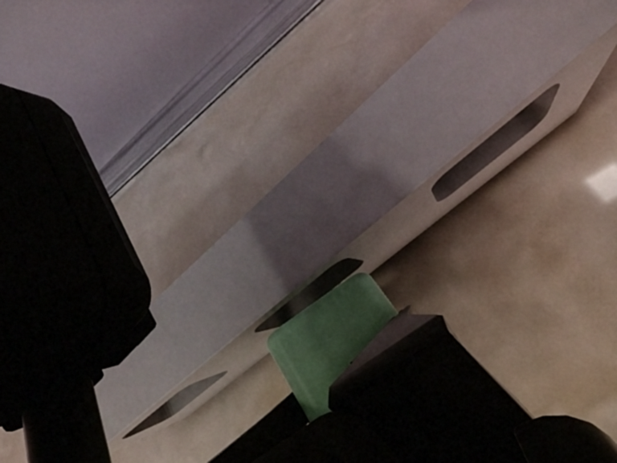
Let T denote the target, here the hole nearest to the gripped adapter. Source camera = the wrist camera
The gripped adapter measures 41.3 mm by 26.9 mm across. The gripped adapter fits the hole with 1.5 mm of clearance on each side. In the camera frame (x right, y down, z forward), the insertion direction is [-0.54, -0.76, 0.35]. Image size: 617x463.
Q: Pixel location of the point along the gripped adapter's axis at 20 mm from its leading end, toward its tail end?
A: [351, 356]
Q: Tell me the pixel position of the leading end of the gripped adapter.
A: [318, 306]
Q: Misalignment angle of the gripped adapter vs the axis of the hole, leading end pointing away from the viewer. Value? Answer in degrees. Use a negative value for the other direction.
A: 0
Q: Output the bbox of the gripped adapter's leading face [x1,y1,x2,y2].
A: [260, 266, 366, 340]
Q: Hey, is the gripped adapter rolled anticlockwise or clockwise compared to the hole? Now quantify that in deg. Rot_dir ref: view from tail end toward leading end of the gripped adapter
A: clockwise, 16°
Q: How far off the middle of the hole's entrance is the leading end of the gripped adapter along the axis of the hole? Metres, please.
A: 0.0059 m
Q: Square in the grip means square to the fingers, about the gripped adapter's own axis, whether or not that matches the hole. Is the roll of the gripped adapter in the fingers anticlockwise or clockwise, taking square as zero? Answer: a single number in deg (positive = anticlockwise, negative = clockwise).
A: -20
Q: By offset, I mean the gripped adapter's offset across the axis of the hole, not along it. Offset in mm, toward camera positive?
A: 5.7 mm
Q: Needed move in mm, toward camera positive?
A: -5.7 mm
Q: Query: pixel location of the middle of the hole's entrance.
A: [311, 295]
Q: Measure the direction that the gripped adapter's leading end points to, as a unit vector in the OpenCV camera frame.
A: [-0.54, -0.76, 0.36]
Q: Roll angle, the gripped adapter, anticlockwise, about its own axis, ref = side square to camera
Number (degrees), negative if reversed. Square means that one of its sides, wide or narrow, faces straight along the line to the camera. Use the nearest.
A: 5
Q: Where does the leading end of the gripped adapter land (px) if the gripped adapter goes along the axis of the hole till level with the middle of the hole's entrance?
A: [309, 292]
